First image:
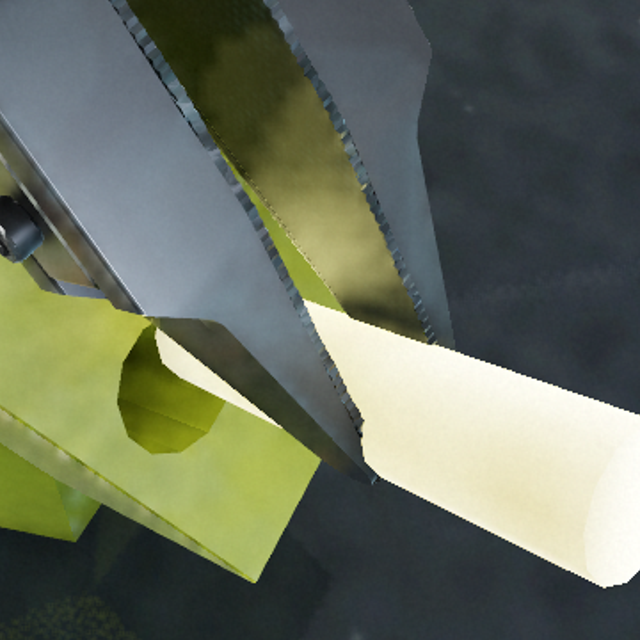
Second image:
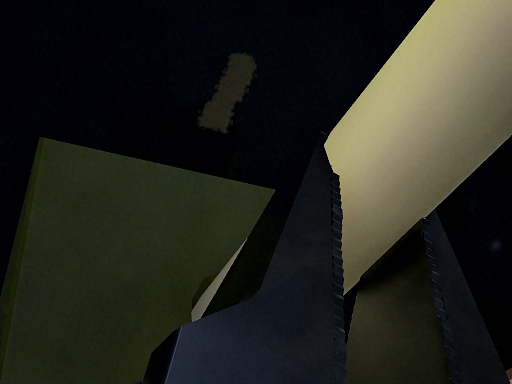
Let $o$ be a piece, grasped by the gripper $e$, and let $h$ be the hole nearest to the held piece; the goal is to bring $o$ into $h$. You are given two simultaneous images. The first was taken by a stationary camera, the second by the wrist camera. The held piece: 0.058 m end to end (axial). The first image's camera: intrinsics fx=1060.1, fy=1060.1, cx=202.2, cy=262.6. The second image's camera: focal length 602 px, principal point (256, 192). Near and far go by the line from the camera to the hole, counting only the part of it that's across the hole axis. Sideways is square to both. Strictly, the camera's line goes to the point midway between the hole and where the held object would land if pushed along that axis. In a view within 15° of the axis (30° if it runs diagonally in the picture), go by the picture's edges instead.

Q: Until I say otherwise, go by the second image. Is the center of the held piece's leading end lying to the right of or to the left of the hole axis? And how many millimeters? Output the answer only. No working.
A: left, 0.4 mm
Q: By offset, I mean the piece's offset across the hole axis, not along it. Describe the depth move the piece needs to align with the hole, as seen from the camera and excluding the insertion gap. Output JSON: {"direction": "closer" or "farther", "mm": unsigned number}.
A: {"direction": "farther", "mm": 9.5}
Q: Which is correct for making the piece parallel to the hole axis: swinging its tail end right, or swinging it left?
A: left
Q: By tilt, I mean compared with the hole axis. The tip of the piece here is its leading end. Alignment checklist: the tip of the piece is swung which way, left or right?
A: left
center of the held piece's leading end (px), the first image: (202, 324)
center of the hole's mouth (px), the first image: (177, 382)
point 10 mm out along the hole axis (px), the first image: (228, 400)
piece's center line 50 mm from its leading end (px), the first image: (549, 470)
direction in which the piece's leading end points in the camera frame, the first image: [-0.60, -0.21, 0.77]
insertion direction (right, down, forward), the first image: [-0.66, -0.14, 0.74]
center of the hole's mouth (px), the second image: (246, 318)
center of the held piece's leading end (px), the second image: (234, 330)
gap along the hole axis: 7.0 mm
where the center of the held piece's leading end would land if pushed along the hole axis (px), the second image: (217, 355)
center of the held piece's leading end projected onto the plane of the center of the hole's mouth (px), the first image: (166, 314)
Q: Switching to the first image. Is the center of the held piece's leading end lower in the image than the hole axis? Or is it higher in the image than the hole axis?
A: higher
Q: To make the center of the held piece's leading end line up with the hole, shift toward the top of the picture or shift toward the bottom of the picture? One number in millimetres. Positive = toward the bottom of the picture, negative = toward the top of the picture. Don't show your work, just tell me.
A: 7.9
